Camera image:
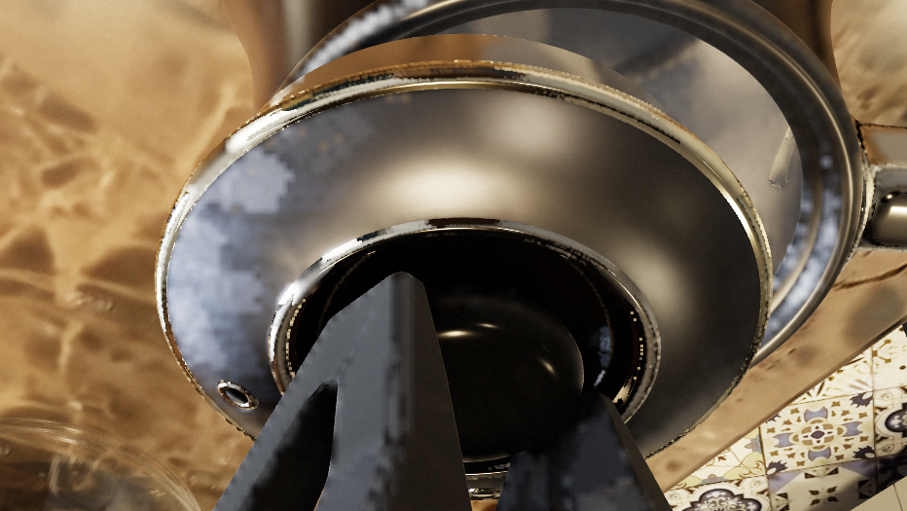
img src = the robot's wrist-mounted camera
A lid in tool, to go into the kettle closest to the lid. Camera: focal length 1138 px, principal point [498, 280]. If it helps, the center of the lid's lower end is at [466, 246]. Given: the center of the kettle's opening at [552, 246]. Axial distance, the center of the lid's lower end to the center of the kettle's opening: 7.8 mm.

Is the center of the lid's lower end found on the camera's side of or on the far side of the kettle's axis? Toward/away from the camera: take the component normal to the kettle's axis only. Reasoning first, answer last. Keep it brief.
Leading end at [466, 246], kettle at [552, 246]
Gap along the axis ≈ 7.8 mm
Pushed straight in, it lands at [466, 209]
Its miss has a component of 40.6 px towards the camera
Scale that way ≈ 5.06 px/mm
Offset = 40.6 / 5.06 = 8.0 mm
Answer: Camera's side

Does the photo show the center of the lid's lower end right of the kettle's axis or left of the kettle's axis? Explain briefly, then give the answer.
Leading end at [466, 246], kettle at [552, 246]
Gap along the axis ≈ 7.8 mm
Pushed straight in, it lands at [466, 209]
Its miss has a component of 84.4 px left
Scale that way ≈ 6.81 px/mm
Offset = 84.4 / 6.81 = 12.4 mm
Answer: Left

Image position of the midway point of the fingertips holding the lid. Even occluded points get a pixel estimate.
[475, 358]

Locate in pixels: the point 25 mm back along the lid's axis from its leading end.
[464, 384]

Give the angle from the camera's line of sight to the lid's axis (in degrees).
43°

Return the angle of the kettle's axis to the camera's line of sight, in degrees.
43°

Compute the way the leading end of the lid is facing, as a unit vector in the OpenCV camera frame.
[-0.01, -0.70, 0.71]

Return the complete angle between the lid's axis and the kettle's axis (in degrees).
0°
